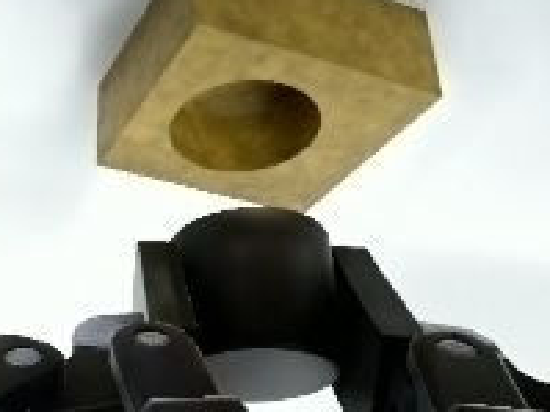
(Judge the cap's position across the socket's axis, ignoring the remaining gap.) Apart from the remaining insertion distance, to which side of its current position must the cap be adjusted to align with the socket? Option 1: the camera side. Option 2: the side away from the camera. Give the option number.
2
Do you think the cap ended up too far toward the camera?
Yes
